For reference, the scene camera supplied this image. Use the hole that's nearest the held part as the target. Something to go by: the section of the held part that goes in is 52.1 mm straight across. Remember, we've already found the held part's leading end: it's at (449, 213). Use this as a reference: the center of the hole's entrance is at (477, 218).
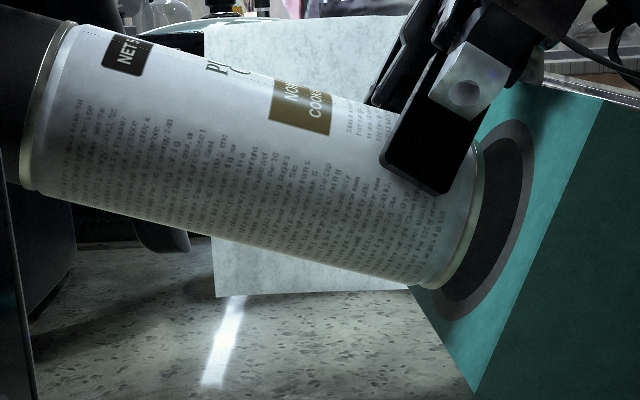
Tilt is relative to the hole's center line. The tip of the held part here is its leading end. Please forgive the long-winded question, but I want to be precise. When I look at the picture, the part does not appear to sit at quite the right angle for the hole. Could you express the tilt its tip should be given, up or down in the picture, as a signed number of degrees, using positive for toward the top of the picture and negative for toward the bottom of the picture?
-4°
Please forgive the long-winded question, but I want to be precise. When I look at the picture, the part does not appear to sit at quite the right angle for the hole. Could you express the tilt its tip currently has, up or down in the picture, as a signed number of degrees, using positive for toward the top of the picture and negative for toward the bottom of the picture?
+4°
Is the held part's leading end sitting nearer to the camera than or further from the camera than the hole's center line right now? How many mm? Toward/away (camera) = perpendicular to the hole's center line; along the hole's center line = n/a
further, 8.6 mm
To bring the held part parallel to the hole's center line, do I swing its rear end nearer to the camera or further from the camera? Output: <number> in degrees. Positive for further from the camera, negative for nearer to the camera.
1
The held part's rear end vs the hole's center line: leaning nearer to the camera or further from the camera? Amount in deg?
nearer, 1°
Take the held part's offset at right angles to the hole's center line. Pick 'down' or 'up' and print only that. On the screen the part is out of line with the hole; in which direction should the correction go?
up
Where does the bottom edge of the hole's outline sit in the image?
(448, 299)
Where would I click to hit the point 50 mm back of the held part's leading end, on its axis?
(302, 173)
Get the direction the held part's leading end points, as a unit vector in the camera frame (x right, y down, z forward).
[0.95, 0.25, 0.18]
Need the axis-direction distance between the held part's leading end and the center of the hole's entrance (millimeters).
6.2 mm
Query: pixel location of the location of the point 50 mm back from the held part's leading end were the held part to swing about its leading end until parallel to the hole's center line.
(305, 162)
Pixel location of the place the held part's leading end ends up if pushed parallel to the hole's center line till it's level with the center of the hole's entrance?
(466, 219)
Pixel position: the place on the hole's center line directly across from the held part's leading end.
(459, 212)
